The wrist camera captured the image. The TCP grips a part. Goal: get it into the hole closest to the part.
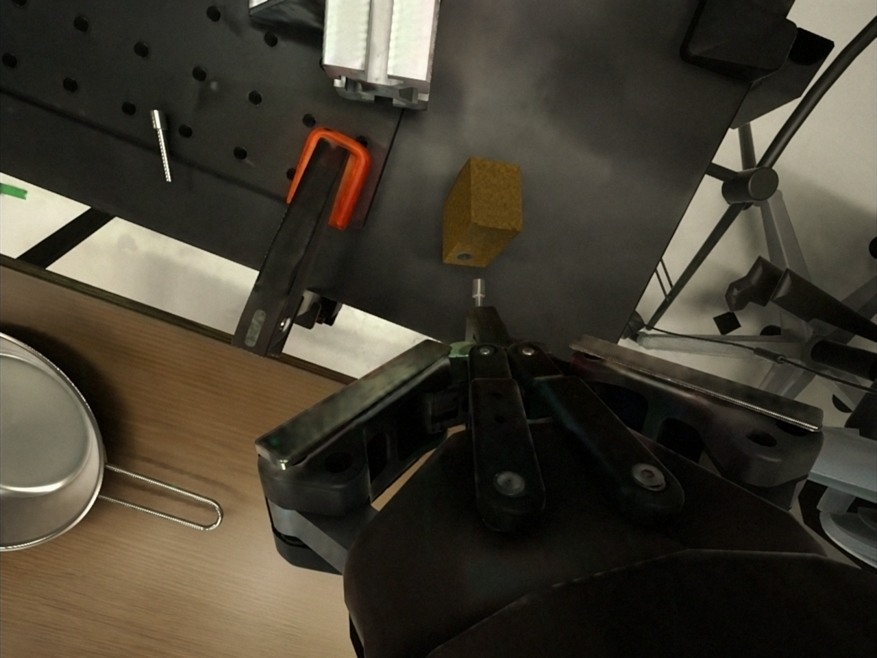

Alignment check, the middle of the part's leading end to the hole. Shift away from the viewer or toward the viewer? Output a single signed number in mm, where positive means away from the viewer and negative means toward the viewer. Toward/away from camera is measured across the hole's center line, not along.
2.5
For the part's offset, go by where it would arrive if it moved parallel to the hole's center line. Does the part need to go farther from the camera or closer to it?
Farther from the camera, by 2.5 mm.
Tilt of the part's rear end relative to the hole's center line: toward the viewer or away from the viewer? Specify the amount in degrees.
Away, 0.5°
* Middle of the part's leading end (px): x=478, y=280
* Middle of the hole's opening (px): x=464, y=256
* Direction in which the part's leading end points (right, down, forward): [0.00, -0.97, 0.22]
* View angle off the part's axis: 70.5°
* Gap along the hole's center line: 12.5 mm
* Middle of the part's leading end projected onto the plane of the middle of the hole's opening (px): x=478, y=254
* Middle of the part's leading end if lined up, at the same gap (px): x=464, y=282
